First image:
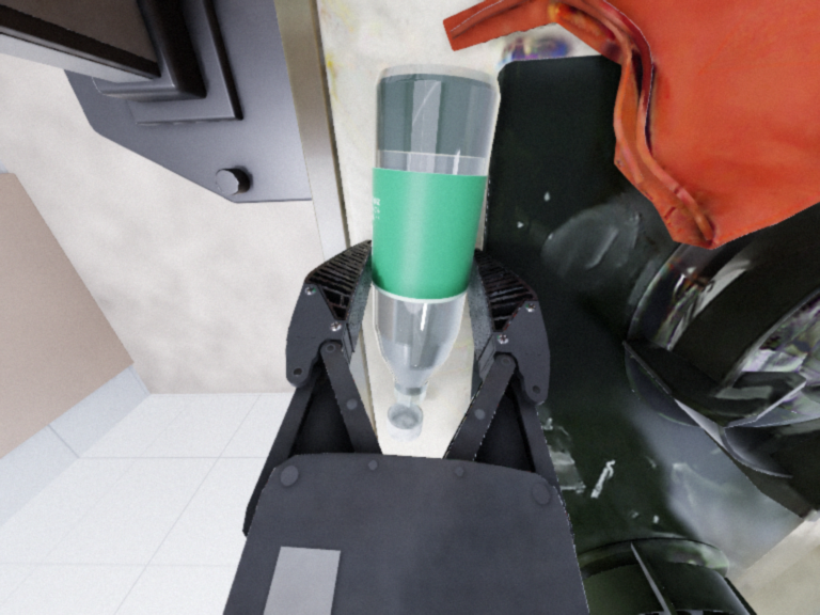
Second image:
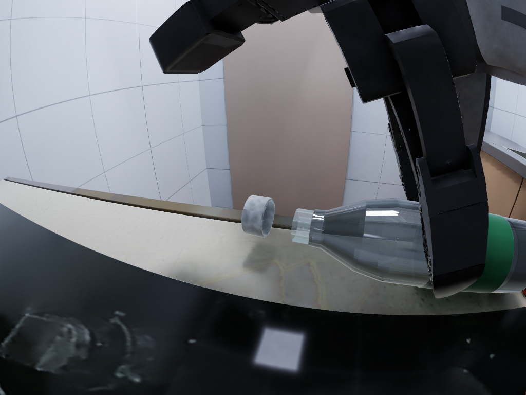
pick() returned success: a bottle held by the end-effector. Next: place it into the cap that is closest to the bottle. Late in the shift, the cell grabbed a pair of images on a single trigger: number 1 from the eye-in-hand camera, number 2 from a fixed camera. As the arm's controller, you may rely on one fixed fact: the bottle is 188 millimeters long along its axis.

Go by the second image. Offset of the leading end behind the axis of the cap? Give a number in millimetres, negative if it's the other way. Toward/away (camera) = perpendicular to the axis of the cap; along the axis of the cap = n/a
-1.5

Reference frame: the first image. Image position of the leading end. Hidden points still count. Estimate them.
[409, 395]

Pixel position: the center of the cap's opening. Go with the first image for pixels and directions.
[405, 414]

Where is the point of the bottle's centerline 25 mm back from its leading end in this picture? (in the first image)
[412, 369]

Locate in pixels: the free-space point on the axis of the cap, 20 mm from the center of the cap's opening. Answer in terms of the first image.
[407, 395]

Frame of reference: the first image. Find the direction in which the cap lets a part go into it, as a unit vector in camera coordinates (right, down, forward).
[-0.07, 0.88, 0.47]

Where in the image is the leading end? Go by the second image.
[295, 224]

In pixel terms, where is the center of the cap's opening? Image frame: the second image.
[268, 217]

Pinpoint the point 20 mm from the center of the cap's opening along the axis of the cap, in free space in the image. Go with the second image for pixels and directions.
[295, 222]

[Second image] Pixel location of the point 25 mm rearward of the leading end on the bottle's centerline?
[330, 230]

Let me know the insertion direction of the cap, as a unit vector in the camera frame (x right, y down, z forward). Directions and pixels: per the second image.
[-0.93, -0.15, 0.33]

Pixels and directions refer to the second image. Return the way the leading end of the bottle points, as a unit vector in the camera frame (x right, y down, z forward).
[-0.93, -0.14, 0.33]

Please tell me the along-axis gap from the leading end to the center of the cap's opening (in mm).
20.3

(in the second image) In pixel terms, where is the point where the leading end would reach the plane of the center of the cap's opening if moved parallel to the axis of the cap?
[267, 219]

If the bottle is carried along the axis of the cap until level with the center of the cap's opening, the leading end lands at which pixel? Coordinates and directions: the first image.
[407, 414]

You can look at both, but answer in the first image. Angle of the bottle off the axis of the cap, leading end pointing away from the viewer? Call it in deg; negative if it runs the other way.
0
